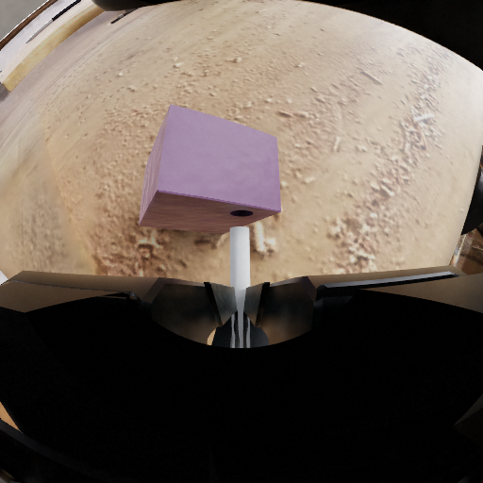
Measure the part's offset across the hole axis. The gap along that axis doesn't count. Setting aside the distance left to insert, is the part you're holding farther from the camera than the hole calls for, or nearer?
Farther
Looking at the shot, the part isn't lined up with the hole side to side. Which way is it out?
Left
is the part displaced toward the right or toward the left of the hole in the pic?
toward the left
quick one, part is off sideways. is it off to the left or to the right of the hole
to the left
